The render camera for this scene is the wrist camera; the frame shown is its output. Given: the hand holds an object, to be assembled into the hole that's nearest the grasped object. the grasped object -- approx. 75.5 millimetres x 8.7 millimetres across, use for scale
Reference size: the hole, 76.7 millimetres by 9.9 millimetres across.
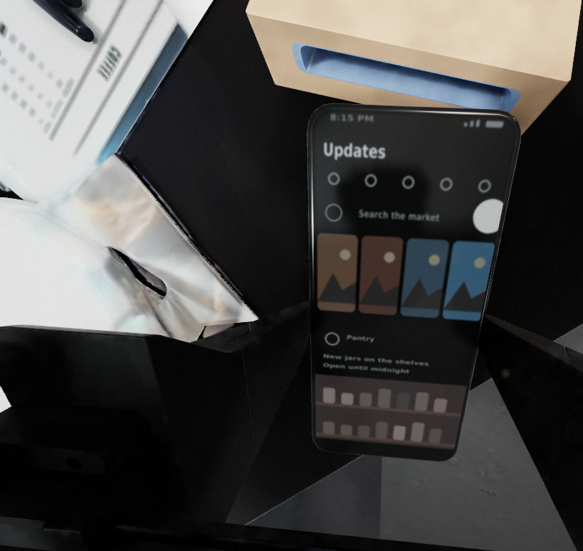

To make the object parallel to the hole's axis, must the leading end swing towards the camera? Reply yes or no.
No

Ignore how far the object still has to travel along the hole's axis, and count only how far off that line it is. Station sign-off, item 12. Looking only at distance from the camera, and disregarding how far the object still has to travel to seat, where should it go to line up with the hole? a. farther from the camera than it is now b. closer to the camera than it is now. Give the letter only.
a

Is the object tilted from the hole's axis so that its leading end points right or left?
Left

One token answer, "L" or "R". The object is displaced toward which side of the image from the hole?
R

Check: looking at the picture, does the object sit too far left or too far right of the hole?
Too far right

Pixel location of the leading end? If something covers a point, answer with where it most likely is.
(413, 108)

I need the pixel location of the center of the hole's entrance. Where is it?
(403, 80)

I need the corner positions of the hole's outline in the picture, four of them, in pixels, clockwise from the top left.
(298, 43), (515, 90), (499, 114), (305, 71)

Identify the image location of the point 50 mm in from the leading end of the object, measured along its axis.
(401, 248)

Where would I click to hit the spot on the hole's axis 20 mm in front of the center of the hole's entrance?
(391, 128)

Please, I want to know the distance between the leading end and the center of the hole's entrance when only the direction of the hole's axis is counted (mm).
11.7 mm

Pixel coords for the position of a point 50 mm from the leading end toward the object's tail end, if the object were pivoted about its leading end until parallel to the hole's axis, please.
(381, 242)

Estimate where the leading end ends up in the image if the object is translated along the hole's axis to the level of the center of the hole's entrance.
(420, 80)
